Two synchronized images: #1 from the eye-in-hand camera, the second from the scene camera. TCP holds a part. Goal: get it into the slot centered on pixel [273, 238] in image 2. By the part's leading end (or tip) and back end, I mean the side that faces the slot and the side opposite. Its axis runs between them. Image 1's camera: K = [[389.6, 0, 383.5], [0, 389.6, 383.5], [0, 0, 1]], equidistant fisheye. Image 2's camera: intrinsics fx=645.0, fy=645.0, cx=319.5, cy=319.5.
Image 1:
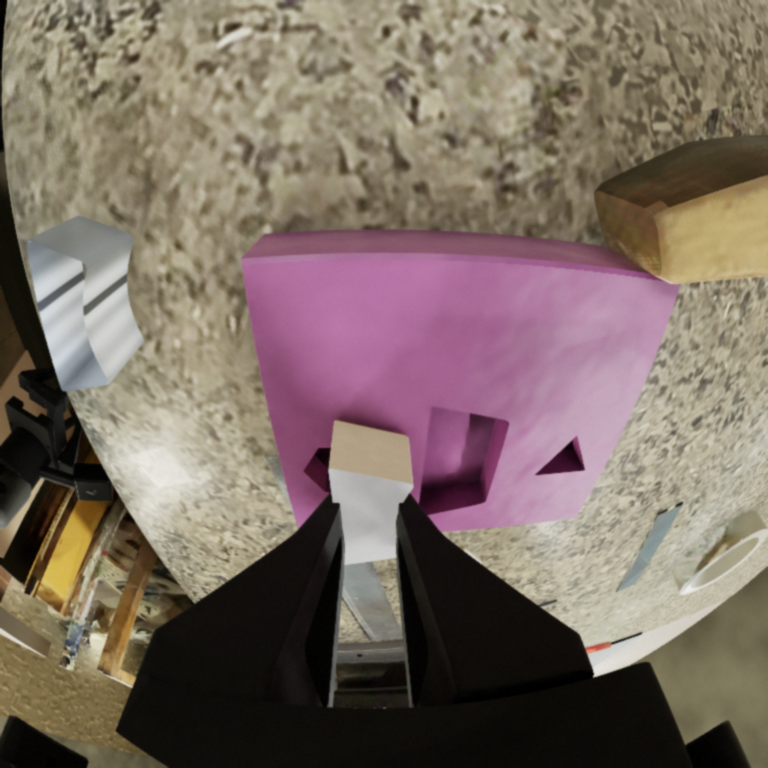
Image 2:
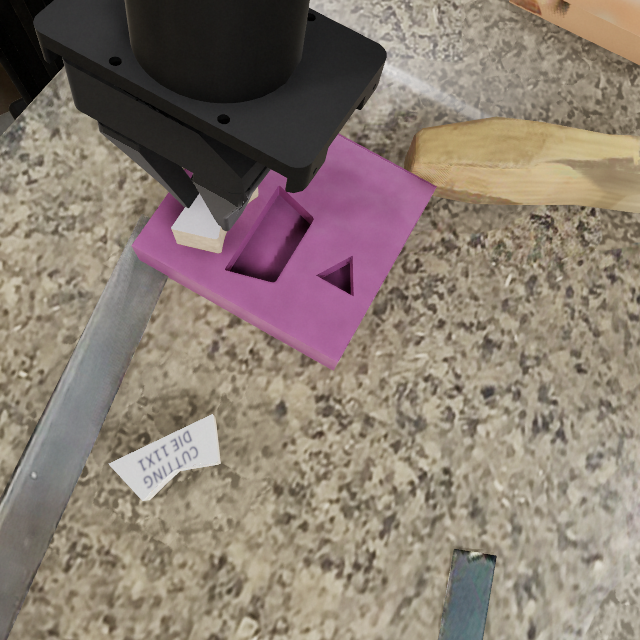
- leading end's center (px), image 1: (372, 478)
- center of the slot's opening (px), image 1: (460, 468)
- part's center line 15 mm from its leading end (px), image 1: (372, 517)
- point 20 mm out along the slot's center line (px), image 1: (472, 520)
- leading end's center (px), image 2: (221, 213)
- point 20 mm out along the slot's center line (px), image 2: (273, 221)
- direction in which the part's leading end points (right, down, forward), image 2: [-0.06, 0.27, 0.96]
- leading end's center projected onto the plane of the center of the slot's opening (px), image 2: (221, 214)
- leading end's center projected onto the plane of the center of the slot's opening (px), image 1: (372, 475)
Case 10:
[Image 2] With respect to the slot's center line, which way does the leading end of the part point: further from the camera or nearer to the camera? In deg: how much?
nearer, 0.9 degrees
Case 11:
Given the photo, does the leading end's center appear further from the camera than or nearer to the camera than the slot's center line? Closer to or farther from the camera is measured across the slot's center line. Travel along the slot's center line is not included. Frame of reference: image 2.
further
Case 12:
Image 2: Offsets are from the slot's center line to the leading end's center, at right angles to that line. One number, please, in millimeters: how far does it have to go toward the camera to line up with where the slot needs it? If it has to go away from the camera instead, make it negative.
+14 mm
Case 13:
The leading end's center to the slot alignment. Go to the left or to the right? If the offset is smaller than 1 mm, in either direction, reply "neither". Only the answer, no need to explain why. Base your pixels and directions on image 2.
right
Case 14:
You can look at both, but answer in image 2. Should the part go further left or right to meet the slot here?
right
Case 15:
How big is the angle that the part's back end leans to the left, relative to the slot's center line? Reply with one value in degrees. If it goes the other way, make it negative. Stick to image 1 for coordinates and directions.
0.8
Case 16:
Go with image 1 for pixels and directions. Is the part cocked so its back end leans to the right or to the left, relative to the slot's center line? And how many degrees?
left, 0.8 degrees
